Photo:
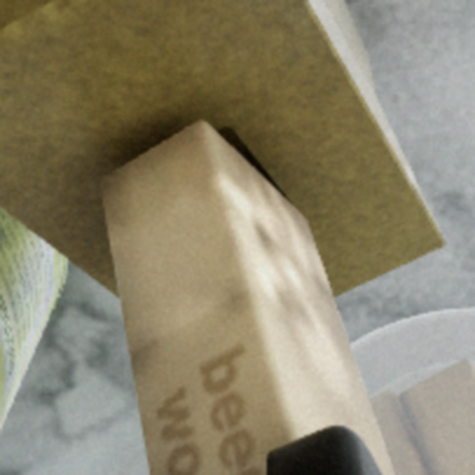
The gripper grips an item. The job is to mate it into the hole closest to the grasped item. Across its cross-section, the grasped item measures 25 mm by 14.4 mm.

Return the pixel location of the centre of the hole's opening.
[212, 209]
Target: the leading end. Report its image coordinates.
[207, 198]
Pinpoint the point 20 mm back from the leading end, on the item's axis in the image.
[245, 342]
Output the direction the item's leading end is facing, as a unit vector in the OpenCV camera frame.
[-0.22, -0.69, 0.69]
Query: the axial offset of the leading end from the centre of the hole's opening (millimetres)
3.0 mm
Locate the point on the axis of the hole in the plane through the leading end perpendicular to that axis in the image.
[218, 228]
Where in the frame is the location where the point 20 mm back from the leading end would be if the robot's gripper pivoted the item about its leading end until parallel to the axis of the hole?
[254, 347]
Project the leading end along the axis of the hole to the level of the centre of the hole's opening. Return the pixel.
[201, 178]
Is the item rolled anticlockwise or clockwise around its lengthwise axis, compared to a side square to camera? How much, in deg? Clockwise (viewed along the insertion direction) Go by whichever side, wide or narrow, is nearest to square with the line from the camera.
Anticlockwise, 23°
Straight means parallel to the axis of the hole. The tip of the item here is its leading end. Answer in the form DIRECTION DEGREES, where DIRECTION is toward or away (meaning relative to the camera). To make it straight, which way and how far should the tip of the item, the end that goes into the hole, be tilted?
toward 5
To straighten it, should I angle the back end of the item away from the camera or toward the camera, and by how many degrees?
Away from the camera, 5 degrees
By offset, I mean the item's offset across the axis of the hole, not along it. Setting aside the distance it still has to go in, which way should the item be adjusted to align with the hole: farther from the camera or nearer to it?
Farther
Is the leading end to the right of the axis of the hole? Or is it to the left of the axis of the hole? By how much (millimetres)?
Left, 0.1 mm
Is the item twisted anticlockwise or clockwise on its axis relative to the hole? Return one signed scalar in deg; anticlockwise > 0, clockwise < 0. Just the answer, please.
6
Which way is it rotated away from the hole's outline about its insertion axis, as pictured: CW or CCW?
CCW
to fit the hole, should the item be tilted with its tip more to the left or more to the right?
left
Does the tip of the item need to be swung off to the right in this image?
No.
